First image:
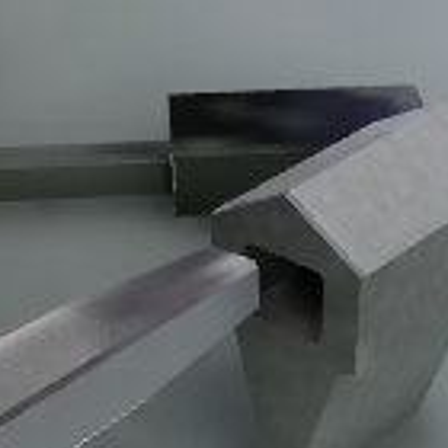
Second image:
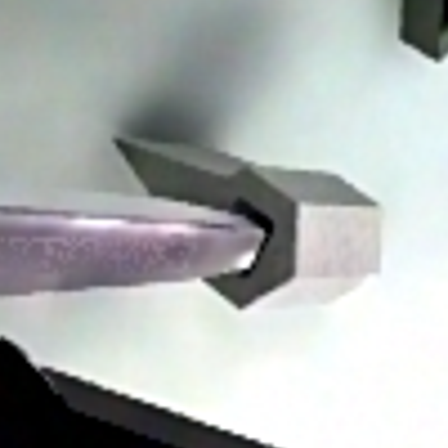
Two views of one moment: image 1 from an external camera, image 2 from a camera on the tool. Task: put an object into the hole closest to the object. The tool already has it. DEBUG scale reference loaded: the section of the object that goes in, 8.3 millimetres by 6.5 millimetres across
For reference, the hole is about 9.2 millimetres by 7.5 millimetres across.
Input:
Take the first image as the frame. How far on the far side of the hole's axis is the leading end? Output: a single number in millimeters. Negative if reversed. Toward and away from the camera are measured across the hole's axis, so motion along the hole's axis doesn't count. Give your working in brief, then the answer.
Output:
The first image: leading end at (233, 277), hole at (282, 293)
The second image: leading end at (244, 242), hole at (242, 238)
Let g be the gap along the axis, d the offset away from the first image's camera, and s the offset downward in the first image
s ≈ -3.4 mm
In the first image it looks 2.8 mm out along the axis: 0.75 g + 0.66 d + 0.01 s = 2.8
In the second image it looks 0.5 mm across the axis (down is positive): -0.98 d + 0.2 s = 0.5
Solving: g = 4.8 mm, d = -1.2 mm
So: -1.2
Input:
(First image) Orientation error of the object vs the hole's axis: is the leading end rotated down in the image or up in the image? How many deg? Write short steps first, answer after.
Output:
Leading end at (233, 277)
10 mm back along its center line: (152, 324)
If it were straight, that would be at (153, 325)
The difference has a component of 0.6 px up in the image
At about 12.22 px/mm, that's 0.6 / 12.22 = 0.0 mm
Its back end leans asin(0.0 / 10) = 0° that way
So: 0°
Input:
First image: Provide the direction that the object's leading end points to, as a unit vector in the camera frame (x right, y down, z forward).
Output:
[0.67, -0.47, 0.58]
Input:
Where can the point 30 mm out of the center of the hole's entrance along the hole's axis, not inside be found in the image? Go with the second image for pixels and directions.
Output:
(100, 237)
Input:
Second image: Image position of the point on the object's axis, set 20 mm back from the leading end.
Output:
(152, 241)
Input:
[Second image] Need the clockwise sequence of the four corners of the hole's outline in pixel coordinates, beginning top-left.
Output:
(238, 195), (277, 224), (246, 281), (208, 251)
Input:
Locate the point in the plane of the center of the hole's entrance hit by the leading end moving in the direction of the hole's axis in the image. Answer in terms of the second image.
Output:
(264, 242)
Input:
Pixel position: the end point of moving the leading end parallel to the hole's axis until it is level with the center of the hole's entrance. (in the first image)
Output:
(269, 255)
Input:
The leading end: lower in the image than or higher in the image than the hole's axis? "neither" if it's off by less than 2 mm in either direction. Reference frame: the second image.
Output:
neither
